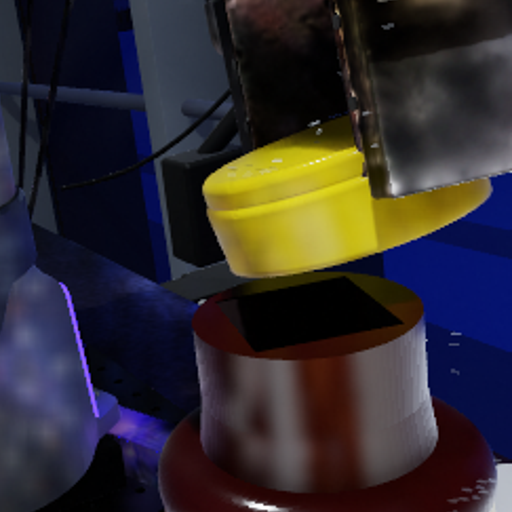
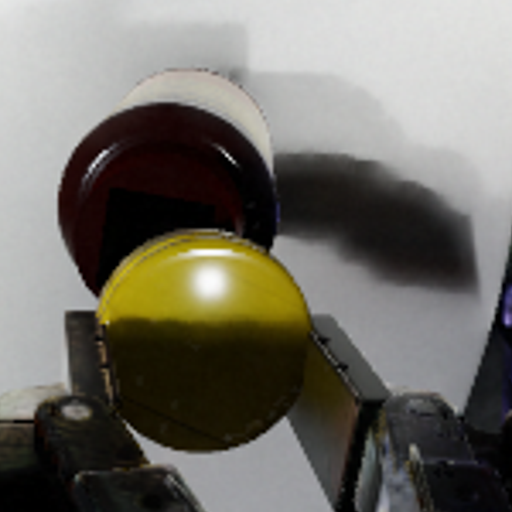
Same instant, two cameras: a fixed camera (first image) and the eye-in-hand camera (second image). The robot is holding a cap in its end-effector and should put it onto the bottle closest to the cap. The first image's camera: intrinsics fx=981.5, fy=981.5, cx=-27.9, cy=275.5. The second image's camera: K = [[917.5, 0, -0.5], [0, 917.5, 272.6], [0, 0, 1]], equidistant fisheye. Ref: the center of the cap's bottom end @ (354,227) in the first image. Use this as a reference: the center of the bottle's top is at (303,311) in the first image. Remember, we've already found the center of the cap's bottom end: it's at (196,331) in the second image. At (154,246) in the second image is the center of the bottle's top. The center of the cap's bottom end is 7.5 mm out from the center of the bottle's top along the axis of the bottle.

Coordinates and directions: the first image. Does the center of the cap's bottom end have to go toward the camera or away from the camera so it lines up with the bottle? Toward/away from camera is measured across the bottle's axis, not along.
Toward
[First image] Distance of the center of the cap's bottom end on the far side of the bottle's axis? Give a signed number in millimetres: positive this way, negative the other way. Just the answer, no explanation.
14.8
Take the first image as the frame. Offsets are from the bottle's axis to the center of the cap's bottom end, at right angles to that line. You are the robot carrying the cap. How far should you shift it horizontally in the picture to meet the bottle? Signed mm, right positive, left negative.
-8.3 mm
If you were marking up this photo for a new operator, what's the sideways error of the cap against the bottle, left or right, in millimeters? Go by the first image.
Right, 8.3 mm
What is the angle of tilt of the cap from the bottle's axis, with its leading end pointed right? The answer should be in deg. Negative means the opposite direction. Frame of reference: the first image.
13
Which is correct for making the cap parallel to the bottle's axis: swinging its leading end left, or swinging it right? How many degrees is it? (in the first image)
Left, 13°
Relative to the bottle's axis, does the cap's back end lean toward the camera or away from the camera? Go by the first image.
Away
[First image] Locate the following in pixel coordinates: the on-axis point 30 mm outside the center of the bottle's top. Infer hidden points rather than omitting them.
(284,114)
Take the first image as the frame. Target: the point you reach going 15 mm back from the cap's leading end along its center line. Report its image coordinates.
(323,138)
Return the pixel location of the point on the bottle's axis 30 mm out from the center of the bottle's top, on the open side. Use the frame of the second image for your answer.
(134,299)
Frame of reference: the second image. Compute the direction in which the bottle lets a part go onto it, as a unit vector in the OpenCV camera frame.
[0.26, -0.32, 0.91]
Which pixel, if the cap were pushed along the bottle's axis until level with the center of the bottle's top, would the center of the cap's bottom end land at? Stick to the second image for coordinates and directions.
(199,317)
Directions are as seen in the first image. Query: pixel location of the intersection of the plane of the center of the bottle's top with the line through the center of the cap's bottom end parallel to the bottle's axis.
(357,271)
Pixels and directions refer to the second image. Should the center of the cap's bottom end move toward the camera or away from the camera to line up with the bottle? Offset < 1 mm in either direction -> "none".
Toward
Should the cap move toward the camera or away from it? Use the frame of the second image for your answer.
toward
